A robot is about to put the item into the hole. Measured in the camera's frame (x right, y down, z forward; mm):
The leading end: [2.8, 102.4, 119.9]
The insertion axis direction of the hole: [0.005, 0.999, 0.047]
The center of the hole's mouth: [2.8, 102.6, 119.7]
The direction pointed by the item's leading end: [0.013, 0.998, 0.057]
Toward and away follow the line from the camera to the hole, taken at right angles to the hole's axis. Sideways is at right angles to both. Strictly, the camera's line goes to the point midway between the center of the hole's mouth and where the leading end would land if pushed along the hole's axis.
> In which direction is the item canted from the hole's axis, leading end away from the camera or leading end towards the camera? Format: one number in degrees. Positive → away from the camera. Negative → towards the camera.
+1
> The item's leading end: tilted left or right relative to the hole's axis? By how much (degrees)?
0 deg
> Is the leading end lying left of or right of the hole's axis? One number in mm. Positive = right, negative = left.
-0.1
